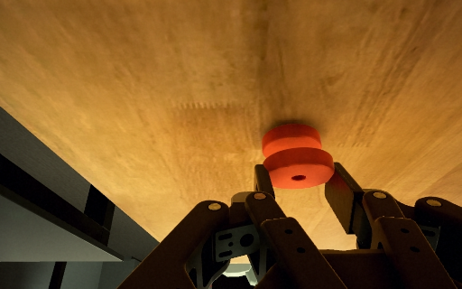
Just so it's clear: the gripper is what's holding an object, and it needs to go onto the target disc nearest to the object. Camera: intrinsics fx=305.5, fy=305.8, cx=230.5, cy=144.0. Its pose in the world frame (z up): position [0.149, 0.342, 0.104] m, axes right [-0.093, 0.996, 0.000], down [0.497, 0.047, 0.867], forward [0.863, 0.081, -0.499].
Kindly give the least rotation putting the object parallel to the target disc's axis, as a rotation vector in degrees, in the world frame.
[1, -2, 0]

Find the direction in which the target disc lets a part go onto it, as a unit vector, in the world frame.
[0.00, 0.00, -1.00]

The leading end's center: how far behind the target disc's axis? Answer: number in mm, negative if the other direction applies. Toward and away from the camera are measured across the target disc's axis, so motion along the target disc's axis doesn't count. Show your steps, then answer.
Leading end at (296, 161), target disc at (291, 151)
Gap along the axis ≈ 18.1 mm
Pushed straight on, it lands at (293, 133)
Its miss has a component of 17.8 px toward the viewer
Scale that way ≈ 0.81 px/mm
Offset = 17.8 / 0.81 = 22.0 mm
Answer: -22.0

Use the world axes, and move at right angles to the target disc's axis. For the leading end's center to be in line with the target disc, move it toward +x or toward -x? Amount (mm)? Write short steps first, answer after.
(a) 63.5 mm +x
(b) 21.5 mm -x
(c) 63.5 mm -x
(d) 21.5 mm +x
Move to the right ≈ -2.2 mm, along [-0.32, 0.95, 0.00]
Move away from the viewer ≈ 21.9 mm, along [0.95, 0.32, 0.00]
x: -2.2 × -0.32 + 21.9 × 0.95 = 21.5 mm
Answer: d

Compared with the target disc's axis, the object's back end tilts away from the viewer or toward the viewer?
away

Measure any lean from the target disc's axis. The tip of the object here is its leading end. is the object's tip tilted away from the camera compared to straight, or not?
no

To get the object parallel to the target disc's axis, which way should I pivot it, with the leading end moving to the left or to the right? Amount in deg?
0 deg
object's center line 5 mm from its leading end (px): (297, 170)
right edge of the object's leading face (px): (332, 158)
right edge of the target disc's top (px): (322, 148)
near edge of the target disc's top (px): (289, 136)
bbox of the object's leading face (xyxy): [262, 146, 332, 174]
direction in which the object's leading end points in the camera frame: [-0.01, -0.89, 0.46]
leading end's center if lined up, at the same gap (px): (294, 177)
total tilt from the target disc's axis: 2 deg
